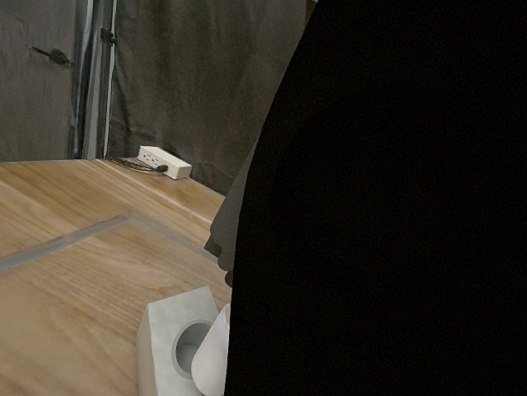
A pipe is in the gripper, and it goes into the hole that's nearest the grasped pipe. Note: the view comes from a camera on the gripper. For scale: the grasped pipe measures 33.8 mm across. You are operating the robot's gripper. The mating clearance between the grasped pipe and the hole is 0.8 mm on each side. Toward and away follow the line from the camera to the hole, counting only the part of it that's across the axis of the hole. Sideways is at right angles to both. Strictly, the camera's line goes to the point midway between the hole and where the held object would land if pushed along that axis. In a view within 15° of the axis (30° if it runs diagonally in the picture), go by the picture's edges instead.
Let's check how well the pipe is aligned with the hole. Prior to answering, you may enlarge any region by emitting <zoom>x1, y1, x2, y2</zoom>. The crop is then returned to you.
<zoom>140, 256, 280, 396</zoom>
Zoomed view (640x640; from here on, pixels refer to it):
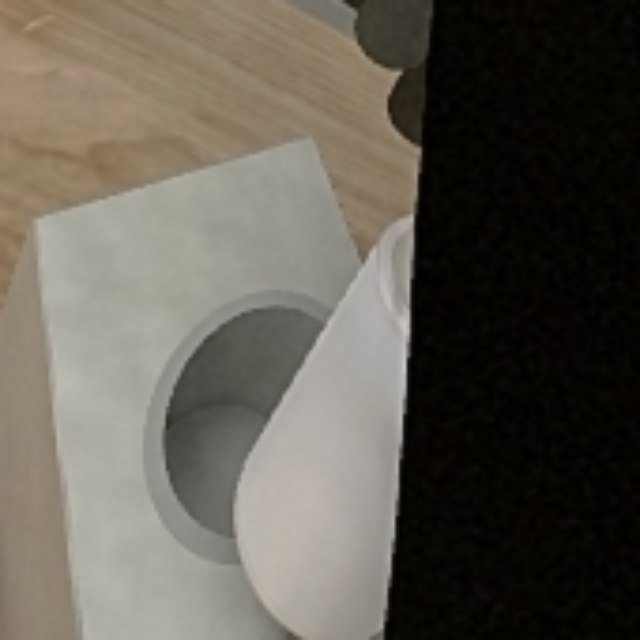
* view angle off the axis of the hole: 26°
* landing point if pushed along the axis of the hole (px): [307, 549]
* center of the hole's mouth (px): [265, 409]
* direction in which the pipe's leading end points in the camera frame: [-0.52, 0.85, -0.05]
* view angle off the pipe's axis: 47°
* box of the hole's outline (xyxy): [163, 306, 356, 539]
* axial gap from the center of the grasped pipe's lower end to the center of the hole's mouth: 10 mm
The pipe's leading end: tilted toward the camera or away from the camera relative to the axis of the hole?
toward
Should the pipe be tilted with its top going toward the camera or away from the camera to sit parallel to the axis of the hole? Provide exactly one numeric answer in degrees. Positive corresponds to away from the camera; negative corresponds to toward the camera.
-22
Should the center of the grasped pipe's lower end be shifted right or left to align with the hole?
left
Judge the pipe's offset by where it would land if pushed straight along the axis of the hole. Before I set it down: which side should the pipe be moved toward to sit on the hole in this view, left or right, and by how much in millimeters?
Left, 19 millimeters
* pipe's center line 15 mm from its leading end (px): [374, 440]
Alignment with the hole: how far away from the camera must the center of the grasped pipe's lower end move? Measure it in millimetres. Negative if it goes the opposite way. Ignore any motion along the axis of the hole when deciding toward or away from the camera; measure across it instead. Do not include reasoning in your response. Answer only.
10
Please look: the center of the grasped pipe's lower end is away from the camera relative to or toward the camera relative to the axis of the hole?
toward
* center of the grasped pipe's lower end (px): [326, 521]
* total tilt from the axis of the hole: 22°
